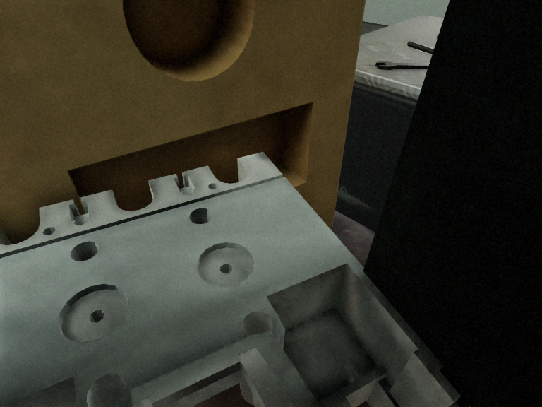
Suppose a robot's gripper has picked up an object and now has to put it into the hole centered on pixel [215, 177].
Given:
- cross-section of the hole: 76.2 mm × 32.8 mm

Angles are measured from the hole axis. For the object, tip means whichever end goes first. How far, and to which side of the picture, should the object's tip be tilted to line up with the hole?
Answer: 7° to the left
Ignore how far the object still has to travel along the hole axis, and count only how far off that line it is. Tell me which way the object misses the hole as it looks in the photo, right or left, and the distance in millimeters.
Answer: Left, 25.8 millimeters
